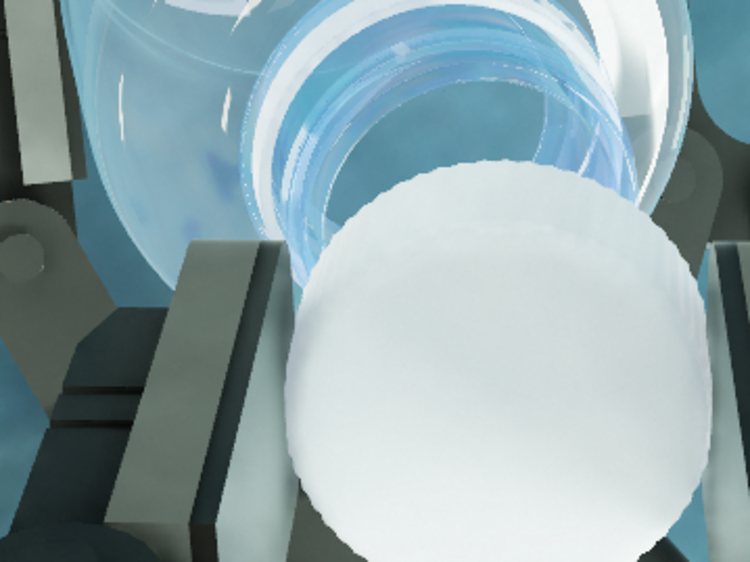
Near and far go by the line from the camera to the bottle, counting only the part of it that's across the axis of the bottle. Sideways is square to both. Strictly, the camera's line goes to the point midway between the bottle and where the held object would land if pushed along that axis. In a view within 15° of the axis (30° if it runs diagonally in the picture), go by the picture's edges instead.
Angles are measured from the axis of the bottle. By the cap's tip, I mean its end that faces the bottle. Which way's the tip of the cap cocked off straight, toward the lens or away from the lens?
Away
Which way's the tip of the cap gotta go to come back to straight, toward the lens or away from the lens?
Toward
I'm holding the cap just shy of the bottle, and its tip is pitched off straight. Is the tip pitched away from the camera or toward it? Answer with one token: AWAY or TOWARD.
AWAY
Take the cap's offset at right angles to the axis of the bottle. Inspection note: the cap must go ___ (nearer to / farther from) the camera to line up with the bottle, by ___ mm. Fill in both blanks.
Nearer to, 4.8 mm
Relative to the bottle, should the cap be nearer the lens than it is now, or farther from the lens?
Nearer
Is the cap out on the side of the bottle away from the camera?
Yes
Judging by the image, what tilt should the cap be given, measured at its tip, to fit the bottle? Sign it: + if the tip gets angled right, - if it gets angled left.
-13°
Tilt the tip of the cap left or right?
Left
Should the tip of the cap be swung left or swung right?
It should be swung left.
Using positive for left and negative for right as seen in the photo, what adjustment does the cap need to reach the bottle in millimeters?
-2.8 mm
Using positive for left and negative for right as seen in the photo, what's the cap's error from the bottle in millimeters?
+2.8 mm
